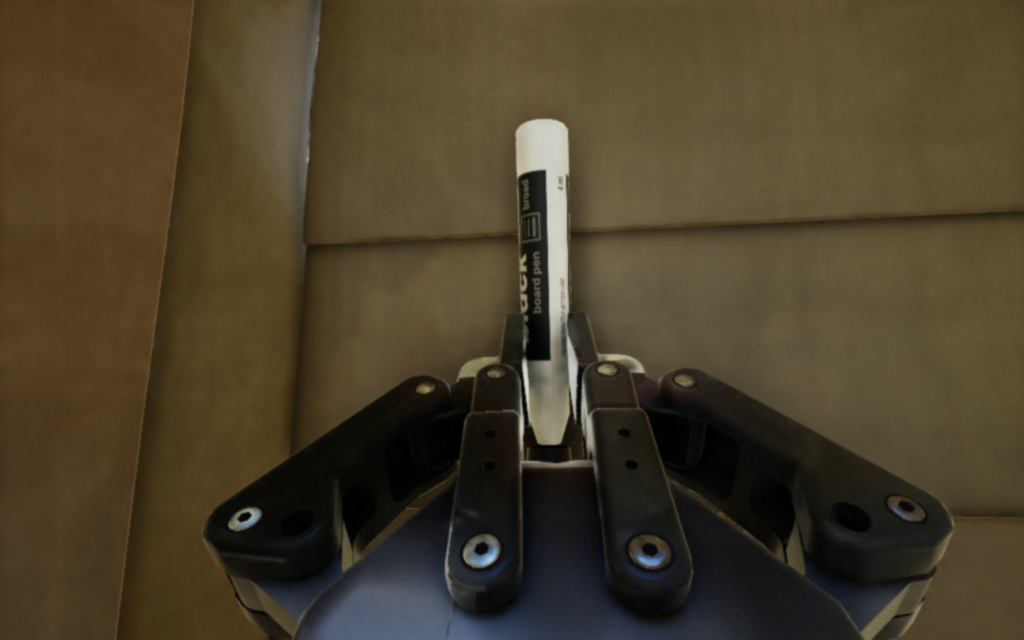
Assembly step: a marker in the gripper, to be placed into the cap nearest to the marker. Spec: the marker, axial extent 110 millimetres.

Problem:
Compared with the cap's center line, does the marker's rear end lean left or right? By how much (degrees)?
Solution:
0.3° left
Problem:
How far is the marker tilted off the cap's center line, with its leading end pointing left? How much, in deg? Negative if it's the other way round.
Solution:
-0.3
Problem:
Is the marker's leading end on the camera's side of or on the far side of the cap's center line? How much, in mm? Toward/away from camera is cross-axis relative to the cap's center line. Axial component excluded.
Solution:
Unclear from this view: somewhere between 17 mm to the camera's side and 1 mm to the far side. I'd look again from closer, or from another side.
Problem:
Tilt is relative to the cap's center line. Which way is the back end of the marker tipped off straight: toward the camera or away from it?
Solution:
The back end is tipped toward the camera.
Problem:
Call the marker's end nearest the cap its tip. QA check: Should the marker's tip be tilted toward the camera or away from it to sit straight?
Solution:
The tip should be tilted 7.7° toward the camera.
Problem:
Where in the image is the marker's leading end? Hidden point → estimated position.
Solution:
[549, 442]
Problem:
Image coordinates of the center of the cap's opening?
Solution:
[548, 447]
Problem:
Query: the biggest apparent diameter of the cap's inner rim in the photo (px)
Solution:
41
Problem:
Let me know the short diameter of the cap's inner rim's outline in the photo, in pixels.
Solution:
4
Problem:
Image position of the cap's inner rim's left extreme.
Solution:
[528, 447]
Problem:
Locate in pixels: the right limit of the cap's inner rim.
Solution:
[569, 447]
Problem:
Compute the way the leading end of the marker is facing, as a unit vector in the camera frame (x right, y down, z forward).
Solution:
[0.02, 1.00, -0.05]
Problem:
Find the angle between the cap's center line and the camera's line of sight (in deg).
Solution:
85.3
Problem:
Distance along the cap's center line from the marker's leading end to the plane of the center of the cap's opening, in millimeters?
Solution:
2 mm
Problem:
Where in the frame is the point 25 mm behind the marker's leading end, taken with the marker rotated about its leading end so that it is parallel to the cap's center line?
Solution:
[547, 369]
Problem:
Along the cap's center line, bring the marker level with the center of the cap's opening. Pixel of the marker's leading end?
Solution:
[549, 448]
